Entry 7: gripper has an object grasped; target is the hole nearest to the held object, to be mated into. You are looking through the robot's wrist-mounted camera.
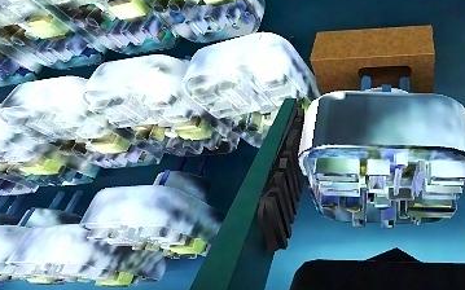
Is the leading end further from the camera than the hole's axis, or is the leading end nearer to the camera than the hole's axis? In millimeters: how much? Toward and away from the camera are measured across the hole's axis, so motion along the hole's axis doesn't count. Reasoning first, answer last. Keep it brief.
Leading end at [385, 77], hole at [384, 72]
Gap along the axis ≈ 1.1 mm
Pushed straight in, it lands at [385, 75]
Its miss has a component of 3.1 px further from the camera
Scale that way ≈ 1.44 px/mm
Offset = 3.1 / 1.44 = 2.2 mm
Answer: further, 2.2 mm

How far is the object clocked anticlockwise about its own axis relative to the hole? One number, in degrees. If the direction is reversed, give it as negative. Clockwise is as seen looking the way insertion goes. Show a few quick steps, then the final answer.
Across its leading end, its midline runs from [362, 76] to [407, 78]
Matched to the hole, that would run from [363, 78] to [408, 76]
So it's rolled about 7° clockwise
Answer: -7

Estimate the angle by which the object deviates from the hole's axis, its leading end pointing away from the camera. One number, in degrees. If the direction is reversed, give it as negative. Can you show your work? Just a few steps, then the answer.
If it were straight, the object would be seen about 44° from end-on
It's seen about 51° from end-on
Its back end leans 51 - 44 = 7° further from the camera, so its leading end points nearer to the camera
Answer: -7
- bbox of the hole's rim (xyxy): [357, 65, 412, 79]
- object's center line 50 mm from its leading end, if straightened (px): [382, 165]
